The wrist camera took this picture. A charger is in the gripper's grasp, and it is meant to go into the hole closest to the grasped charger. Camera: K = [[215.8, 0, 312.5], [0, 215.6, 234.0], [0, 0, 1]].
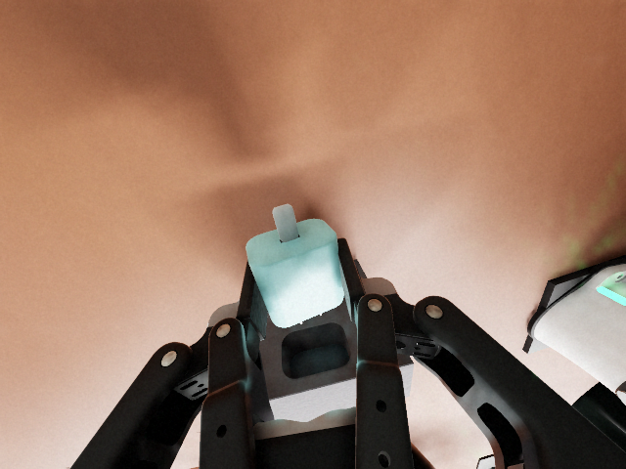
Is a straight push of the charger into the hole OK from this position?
No. Roll the charger 12° clockwise, as seen from its back end. Shift the charger 3 mm left. Then guide it straight in.
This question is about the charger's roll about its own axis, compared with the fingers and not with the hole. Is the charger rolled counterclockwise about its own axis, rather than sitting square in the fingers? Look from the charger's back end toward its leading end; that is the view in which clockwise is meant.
Yes
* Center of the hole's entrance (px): (314, 348)
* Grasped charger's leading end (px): (309, 316)
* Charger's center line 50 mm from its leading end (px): (293, 251)
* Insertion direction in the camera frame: [0.17, 0.84, 0.52]
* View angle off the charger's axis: 39°
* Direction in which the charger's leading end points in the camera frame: [0.16, 0.85, 0.51]
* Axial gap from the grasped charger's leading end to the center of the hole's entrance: 32 mm
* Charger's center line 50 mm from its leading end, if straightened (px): (292, 251)
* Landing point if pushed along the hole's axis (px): (318, 346)
